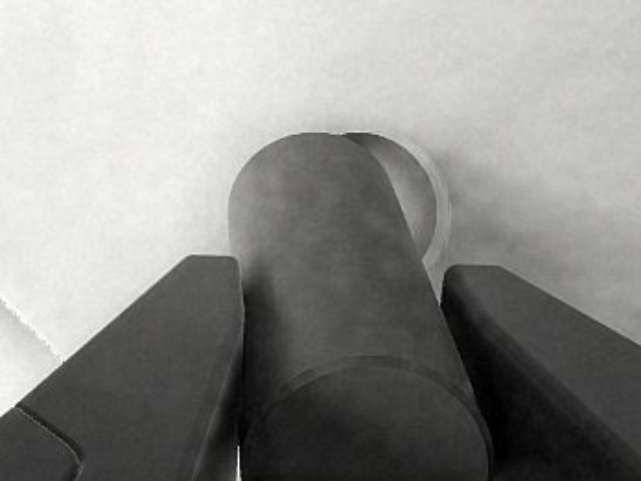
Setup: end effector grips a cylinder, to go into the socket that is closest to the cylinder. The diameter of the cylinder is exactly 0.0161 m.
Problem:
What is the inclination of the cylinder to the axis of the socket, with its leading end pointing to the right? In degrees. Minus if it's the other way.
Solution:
0

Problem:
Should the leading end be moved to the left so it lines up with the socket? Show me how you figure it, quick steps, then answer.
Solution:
Leading end at (311, 211), socket at (364, 215)
Gap along the axis ≈ 8.7 mm
Pushed straight in, it lands at (304, 207)
Its miss has a component of 59.4 px to the left
Scale that way ≈ 9.84 px/mm
Offset = 59.4 / 9.84 = 6.0 mm
=> no

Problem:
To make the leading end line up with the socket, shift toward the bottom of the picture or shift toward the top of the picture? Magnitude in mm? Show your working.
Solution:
Leading end at (311, 211), socket at (364, 215)
Gap along the axis ≈ 8.7 mm
Pushed straight in, it lands at (304, 207)
Its miss has a component of 8.3 px toward the top of the picture
Scale that way ≈ 9.82 px/mm
Offset = 8.3 / 9.82 = 0.8 mm
=> down, 0.8 mm

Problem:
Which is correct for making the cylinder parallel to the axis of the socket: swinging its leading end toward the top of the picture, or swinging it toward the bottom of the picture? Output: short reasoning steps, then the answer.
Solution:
Leading end at (311, 211)
30 mm back along its center line: (339, 345)
If it were straight, that would be at (343, 228)
The difference has a component of 118.1 px toward the bottom of the picture
At about 13.26 px/mm, that's 118.1 / 13.26 = 8.9 mm
Its rear end leans asin(8.9 / 30) = 17° that way, so its leading end points toward the top of the picture
=> down
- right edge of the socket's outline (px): (449, 215)
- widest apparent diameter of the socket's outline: 170 px
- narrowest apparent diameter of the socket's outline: 168 px
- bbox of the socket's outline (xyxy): [279, 131, 448, 299]
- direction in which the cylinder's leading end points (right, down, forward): [0.02, -0.31, 0.95]
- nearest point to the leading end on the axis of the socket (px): (374, 220)
